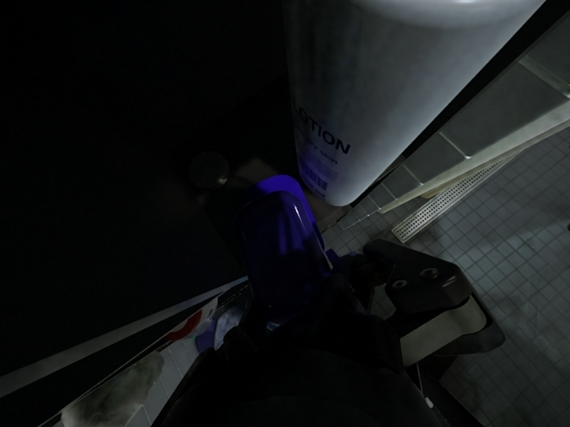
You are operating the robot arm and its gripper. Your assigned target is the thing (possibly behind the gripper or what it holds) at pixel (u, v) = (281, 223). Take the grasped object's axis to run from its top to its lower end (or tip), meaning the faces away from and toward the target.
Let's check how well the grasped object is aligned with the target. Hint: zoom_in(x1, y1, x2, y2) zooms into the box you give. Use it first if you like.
zoom_in(170, 87, 510, 427)
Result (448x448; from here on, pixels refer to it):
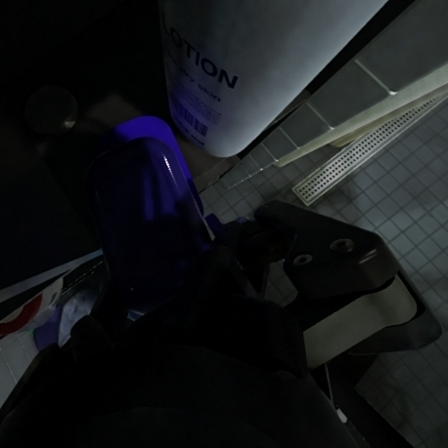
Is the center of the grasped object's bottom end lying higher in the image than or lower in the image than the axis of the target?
Lower
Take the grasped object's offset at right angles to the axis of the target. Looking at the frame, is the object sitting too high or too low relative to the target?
Too low
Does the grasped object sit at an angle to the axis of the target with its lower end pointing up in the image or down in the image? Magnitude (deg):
Down, 1 degree
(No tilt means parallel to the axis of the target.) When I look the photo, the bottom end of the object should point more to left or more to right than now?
left
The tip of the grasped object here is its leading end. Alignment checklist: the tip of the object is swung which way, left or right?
right
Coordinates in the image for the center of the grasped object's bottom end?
[145, 219]
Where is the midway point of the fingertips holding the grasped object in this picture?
[166, 256]
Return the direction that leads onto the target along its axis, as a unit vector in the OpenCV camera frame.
[0.11, 0.20, 0.97]
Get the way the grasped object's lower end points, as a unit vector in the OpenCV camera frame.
[0.22, 0.21, 0.95]
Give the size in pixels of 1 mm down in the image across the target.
1.2
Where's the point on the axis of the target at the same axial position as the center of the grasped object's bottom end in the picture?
[140, 172]
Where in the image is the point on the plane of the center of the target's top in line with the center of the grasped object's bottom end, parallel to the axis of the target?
[151, 218]
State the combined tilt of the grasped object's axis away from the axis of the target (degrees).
6 degrees
